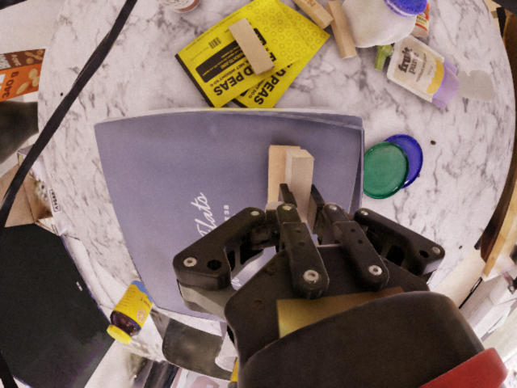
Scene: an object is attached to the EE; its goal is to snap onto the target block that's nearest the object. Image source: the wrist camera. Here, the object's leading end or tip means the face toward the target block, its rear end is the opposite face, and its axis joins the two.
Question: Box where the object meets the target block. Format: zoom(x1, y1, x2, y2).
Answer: zoom(220, 130, 360, 270)
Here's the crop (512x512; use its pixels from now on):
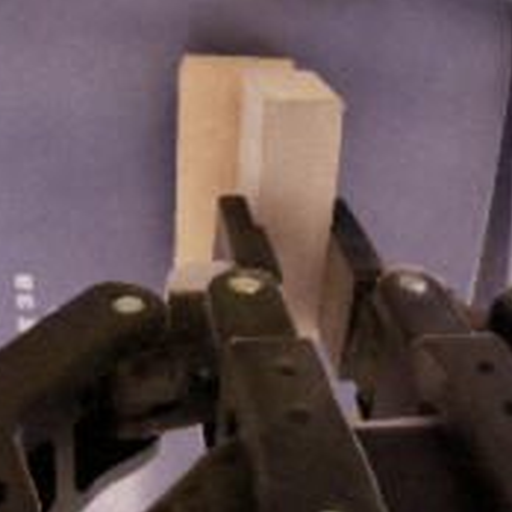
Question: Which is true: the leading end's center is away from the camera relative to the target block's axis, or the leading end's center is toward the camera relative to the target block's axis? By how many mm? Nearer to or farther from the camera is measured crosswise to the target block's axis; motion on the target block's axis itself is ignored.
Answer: Toward, 2.5 mm
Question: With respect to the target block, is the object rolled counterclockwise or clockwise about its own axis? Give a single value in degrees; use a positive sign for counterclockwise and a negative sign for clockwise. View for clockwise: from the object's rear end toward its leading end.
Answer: -1
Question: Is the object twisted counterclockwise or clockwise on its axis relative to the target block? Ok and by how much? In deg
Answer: Clockwise, 1°
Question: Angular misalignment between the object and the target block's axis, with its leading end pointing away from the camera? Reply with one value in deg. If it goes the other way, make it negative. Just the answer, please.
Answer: 3
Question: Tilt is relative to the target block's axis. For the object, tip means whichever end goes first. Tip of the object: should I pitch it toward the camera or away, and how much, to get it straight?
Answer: Toward, 3°
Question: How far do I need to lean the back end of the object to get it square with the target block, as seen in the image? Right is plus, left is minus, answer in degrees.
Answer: -8°
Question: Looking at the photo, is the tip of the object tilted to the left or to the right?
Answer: To the left.
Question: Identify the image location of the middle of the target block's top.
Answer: [229, 231]
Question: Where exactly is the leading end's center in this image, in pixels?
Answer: [266, 238]
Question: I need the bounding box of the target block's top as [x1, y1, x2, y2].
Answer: [170, 68, 297, 367]
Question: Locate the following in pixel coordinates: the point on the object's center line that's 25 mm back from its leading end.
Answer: [287, 290]
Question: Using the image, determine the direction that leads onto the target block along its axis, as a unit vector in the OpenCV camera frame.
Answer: [0.11, -0.44, 0.89]
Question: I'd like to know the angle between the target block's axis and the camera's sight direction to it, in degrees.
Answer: 26°
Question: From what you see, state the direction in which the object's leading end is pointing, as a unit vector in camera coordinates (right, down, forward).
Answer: [-0.03, -0.39, 0.92]
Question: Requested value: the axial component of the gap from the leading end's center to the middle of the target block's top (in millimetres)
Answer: 9.0 mm
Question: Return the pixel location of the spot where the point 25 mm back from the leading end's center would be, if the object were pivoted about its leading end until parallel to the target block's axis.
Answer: [269, 296]
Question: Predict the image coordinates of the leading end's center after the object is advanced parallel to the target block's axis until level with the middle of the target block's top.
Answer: [265, 220]
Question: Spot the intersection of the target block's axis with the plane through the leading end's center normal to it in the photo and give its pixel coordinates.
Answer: [229, 248]
